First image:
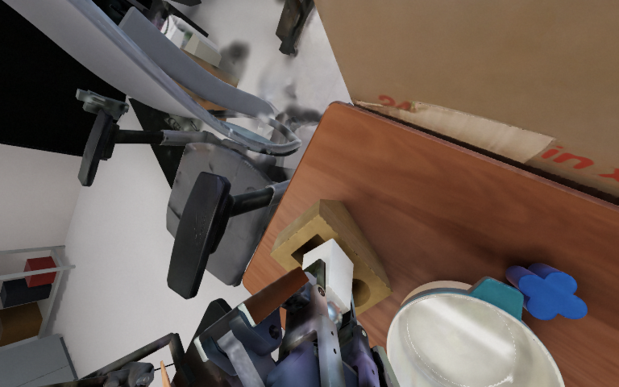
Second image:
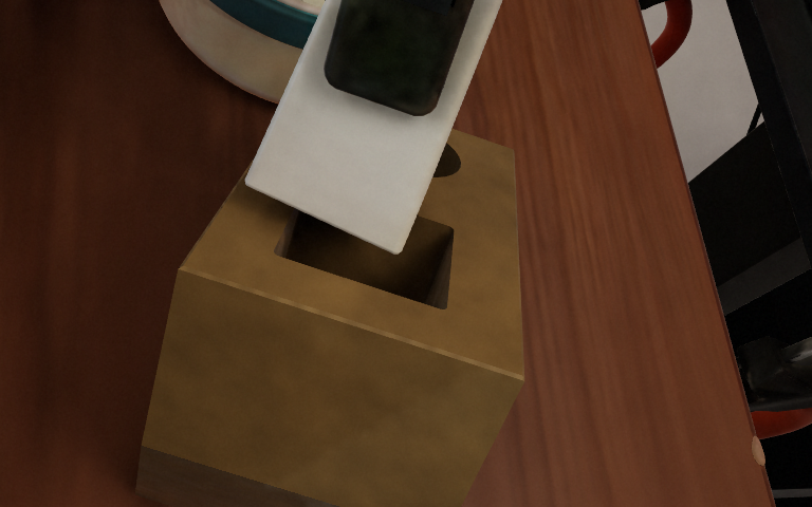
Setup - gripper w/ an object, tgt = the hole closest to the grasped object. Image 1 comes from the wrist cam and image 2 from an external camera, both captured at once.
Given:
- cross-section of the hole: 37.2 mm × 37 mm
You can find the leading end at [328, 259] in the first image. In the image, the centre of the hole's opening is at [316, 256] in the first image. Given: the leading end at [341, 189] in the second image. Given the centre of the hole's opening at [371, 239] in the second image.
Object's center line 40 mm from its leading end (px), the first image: [326, 288]
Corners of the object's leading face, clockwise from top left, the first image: [303, 254], [332, 237], [354, 264], [324, 279]
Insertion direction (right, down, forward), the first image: [0.07, -0.29, 0.95]
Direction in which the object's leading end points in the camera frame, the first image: [0.13, -0.34, 0.93]
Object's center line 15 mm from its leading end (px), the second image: [365, 132]
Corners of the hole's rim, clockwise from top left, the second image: [308, 179], [455, 228], [446, 311], [271, 253]
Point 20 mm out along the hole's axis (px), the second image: [399, 160]
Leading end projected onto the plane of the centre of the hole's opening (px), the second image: [335, 210]
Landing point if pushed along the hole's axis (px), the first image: [328, 256]
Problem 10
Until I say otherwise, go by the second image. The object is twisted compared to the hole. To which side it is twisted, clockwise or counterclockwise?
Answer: Clockwise
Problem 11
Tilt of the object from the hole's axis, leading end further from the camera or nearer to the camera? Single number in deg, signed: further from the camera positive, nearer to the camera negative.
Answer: 0
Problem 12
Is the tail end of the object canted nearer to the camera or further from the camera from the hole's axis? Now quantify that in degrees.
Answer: 0 degrees
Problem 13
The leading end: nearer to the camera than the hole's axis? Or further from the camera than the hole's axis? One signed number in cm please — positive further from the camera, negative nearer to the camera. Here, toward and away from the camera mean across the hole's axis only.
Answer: 0.76
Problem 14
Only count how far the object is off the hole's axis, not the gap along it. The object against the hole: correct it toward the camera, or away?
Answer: toward the camera
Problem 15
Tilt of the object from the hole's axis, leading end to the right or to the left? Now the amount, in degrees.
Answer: Left, 4 degrees
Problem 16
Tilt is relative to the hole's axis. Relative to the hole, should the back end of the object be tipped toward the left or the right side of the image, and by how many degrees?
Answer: Toward the left side, 4 degrees
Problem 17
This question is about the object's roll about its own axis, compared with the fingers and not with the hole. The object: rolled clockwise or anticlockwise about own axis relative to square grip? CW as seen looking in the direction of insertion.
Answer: Clockwise
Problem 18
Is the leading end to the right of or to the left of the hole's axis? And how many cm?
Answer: Left, 0.99 cm
